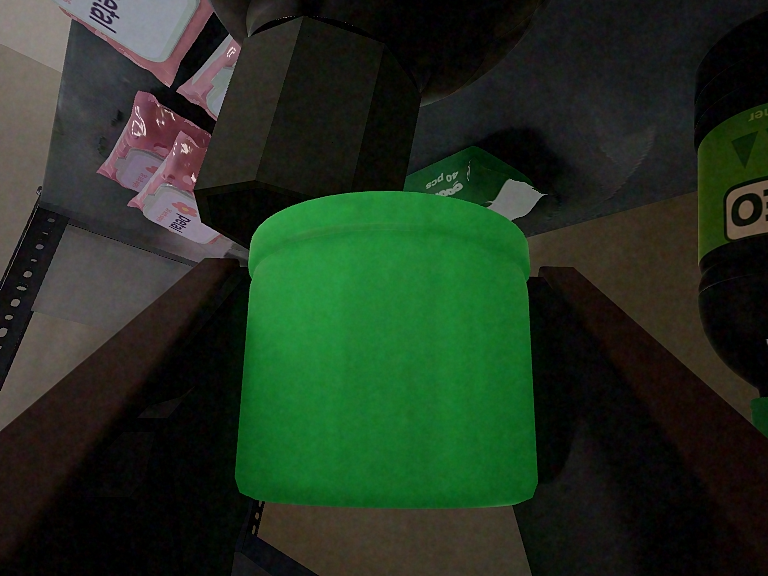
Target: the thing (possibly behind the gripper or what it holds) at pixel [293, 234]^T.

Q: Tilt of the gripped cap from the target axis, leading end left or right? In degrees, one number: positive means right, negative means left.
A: -9
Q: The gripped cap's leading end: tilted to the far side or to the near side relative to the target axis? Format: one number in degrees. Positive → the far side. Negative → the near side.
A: +3
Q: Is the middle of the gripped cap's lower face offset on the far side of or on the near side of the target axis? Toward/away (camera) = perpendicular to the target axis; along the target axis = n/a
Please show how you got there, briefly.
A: Leading end at x=389, y=257, target at x=293, y=234
Gap along the axis ≈ 2.5 mm
Pushed straight on, it lands at x=392, y=237
Its miss has a component of 19.9 px to the near side
Scale that way ≈ 3.16 px/mm
Offset = 19.9 / 3.16 = 6.3 mm
=> Near side
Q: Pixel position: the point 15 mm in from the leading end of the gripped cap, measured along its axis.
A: x=387, y=391
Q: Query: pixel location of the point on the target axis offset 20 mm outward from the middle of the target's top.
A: x=251, y=396
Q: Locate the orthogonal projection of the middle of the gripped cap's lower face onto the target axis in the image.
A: x=288, y=252
